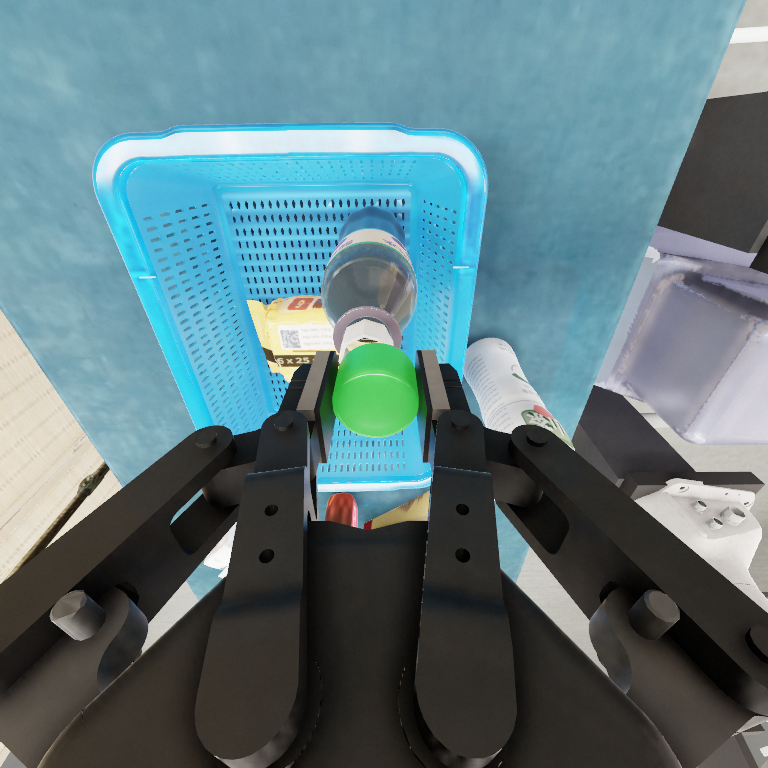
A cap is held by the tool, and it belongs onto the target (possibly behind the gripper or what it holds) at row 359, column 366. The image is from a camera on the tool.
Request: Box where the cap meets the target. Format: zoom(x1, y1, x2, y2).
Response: zoom(280, 280, 440, 440)
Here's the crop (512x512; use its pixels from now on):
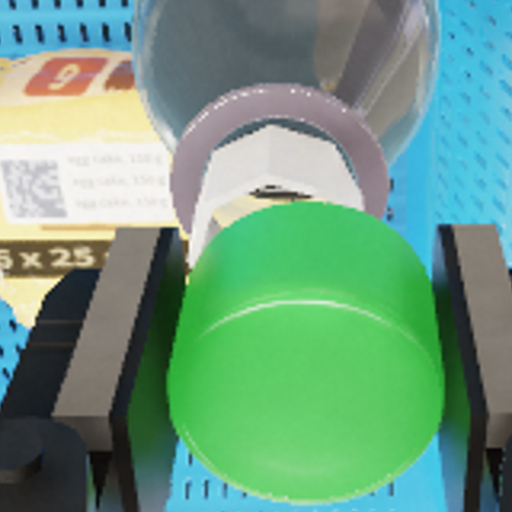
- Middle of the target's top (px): [276, 255]
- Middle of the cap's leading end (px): [309, 311]
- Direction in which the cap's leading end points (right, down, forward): [0.01, -0.57, 0.82]
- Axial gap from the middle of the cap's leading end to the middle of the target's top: 22 mm
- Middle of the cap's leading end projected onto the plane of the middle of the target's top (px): [309, 223]
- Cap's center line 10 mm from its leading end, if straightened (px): [309, 359]
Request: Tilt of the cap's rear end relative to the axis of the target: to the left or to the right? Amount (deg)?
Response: 1° left
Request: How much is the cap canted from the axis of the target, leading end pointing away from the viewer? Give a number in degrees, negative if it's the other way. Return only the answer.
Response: 0
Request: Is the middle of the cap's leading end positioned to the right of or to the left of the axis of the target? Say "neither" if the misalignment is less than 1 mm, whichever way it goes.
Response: Right
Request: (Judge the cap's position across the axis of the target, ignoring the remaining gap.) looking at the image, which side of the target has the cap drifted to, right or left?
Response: right
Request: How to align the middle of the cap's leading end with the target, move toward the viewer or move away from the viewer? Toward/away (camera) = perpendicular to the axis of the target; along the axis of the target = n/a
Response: Away
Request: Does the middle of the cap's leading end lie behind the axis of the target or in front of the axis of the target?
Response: In front
